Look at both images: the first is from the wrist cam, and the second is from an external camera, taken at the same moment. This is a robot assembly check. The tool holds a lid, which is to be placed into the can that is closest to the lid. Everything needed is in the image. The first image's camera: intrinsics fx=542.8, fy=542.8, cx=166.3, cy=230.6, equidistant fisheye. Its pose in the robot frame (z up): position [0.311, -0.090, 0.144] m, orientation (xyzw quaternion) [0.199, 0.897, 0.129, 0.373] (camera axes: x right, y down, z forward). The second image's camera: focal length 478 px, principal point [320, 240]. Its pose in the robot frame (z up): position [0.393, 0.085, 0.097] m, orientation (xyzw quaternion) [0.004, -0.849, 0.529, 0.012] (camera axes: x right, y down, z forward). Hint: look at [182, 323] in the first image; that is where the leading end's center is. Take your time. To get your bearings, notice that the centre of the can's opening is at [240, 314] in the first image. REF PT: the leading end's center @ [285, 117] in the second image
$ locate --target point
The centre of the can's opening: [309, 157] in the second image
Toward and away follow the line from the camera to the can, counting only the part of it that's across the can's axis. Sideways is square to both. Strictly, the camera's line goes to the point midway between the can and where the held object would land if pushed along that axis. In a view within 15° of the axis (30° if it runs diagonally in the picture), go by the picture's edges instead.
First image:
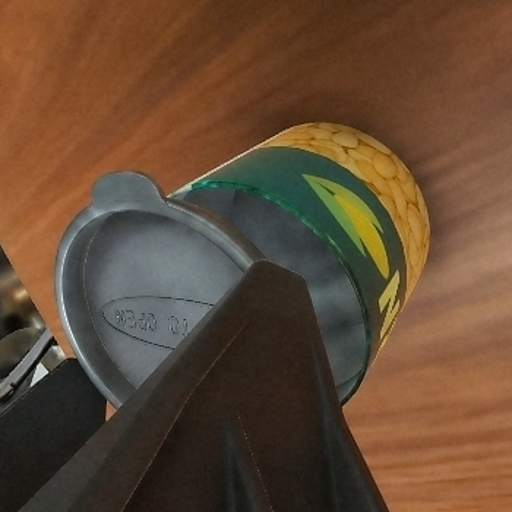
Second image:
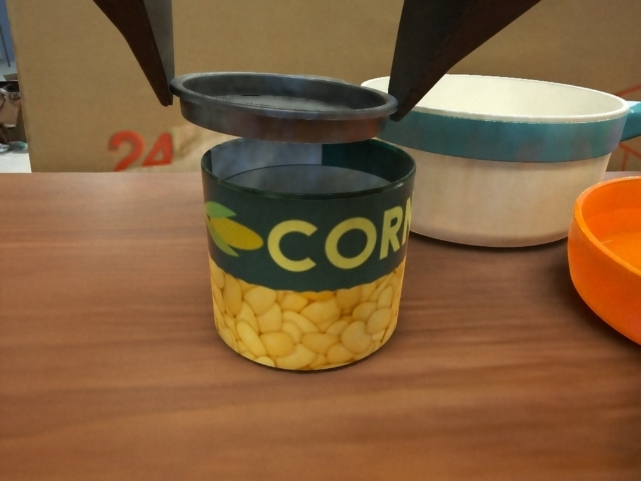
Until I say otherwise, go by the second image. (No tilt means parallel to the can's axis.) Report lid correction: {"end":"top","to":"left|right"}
{"end":"top","to":"left"}

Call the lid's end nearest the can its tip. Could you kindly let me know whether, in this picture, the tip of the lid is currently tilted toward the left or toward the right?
The tip is tilted toward the left.

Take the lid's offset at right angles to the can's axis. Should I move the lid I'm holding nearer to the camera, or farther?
I should move it nearer.

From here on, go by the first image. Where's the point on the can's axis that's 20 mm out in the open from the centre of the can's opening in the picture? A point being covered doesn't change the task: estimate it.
[189, 361]

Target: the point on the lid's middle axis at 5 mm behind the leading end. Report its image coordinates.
[170, 333]

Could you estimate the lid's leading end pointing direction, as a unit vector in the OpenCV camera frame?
[0.58, -0.35, 0.74]

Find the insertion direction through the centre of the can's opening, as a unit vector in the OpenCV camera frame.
[0.62, -0.38, 0.69]

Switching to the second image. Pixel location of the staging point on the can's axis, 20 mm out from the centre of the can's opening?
[310, 87]

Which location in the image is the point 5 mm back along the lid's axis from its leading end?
[286, 100]

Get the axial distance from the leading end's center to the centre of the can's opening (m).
0.010 m

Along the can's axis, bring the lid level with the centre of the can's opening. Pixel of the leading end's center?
[285, 151]

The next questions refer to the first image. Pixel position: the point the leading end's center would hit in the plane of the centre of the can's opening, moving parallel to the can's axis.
[208, 301]

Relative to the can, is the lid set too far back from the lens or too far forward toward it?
Too far back from the lens, 5 mm.

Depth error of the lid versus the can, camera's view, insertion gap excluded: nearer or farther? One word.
farther
